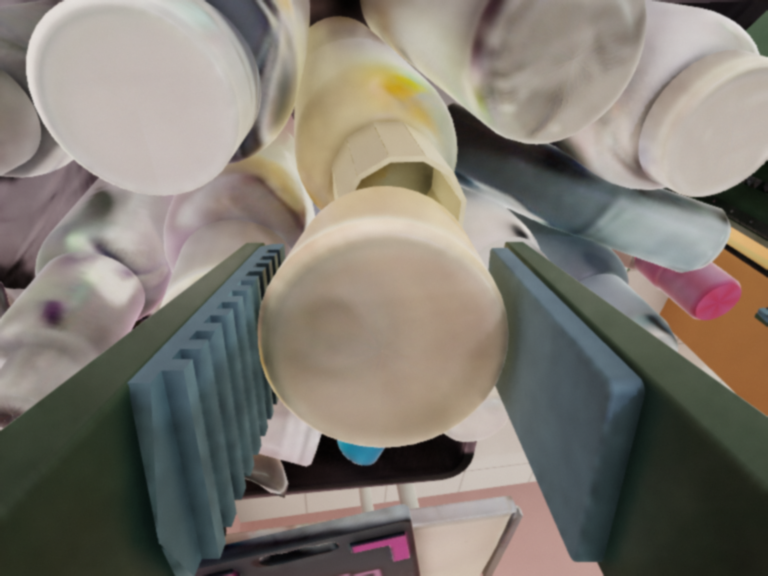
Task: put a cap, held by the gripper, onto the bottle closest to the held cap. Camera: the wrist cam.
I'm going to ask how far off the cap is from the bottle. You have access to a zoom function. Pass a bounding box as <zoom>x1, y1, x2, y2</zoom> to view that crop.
<zoom>130, 20, 560, 450</zoom>
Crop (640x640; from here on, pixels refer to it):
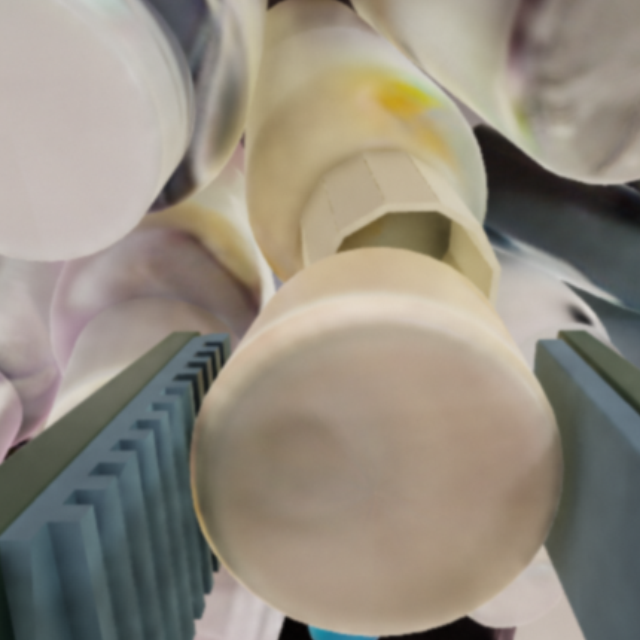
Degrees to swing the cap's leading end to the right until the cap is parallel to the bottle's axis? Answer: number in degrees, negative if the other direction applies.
-4
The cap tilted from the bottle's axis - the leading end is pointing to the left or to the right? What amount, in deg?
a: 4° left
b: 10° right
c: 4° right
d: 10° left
c
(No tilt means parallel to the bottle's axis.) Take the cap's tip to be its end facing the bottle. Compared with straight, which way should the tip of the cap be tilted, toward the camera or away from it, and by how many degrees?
Toward the camera, 17°
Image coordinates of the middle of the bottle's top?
(407, 296)
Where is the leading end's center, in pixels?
(379, 383)
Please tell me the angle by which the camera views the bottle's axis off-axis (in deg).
30°
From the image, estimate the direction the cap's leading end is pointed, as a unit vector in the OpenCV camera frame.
[-0.01, -0.36, 0.93]
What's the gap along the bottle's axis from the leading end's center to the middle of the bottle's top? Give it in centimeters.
2.24 cm
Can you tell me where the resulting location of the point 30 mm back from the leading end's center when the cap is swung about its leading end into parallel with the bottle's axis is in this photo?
(422, 538)
